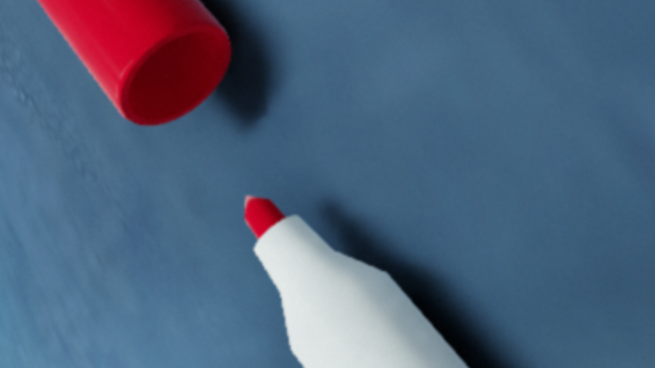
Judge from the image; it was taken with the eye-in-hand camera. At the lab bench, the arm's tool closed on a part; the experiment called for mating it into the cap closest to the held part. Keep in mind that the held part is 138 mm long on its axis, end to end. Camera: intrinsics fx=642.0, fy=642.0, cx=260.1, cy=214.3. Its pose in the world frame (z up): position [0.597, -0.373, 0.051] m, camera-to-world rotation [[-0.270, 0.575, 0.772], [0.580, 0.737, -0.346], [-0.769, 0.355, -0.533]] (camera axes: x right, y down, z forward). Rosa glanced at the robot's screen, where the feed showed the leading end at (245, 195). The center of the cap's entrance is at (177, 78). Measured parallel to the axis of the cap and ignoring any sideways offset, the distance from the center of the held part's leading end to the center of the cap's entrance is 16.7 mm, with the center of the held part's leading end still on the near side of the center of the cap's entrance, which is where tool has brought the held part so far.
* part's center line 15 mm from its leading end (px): (320, 288)
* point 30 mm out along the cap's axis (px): (322, 257)
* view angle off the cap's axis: 56°
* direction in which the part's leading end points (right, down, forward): [-0.59, -0.73, 0.35]
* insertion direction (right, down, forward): [-0.58, -0.74, 0.35]
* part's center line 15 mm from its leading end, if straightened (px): (319, 289)
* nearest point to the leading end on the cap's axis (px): (253, 172)
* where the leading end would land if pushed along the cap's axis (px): (174, 104)
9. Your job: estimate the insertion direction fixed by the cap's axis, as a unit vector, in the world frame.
[0.00, -1.00, 0.00]
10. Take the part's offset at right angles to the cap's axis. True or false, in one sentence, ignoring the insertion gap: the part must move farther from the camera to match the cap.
False, it must not move farther from the camera.
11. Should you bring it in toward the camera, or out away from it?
In toward the camera
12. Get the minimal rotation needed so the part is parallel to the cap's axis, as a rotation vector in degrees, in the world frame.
[0, 0, 0]
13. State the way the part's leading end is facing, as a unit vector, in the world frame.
[0.01, -1.00, 0.01]
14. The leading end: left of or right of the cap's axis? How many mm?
2.5 mm left
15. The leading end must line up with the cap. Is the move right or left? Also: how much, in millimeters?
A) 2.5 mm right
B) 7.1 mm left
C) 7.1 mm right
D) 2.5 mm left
A
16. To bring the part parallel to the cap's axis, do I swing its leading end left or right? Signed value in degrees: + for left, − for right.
-1
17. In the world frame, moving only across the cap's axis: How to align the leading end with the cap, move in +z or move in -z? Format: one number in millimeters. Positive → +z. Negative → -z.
0.4
